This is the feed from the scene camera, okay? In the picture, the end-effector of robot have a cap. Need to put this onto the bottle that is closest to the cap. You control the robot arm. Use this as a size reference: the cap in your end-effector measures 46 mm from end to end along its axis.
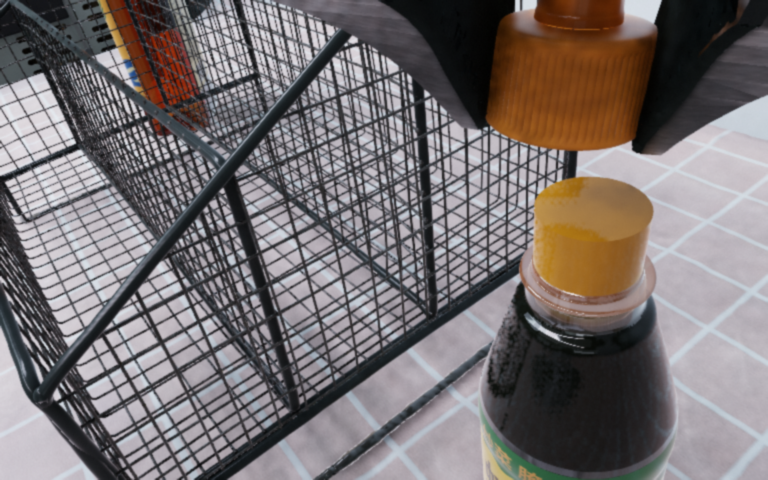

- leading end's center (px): (560, 120)
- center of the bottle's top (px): (591, 206)
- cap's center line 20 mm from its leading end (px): (576, 21)
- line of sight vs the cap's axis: 69.3°
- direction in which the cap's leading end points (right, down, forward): [0.01, 0.84, 0.54]
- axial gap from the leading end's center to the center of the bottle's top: 20.4 mm
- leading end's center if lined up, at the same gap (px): (599, 124)
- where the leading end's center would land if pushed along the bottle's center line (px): (556, 200)

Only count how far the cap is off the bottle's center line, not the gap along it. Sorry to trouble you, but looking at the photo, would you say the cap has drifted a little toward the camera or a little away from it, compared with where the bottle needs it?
away

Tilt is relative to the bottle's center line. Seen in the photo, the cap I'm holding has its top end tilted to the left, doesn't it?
No

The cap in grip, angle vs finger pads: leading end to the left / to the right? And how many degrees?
right, 0.7°

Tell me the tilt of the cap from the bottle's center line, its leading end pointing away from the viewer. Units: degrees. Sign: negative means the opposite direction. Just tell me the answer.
-6.5

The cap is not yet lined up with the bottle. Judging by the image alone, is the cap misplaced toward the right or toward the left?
Toward the left

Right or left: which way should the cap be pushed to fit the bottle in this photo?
It should be pushed to the right.
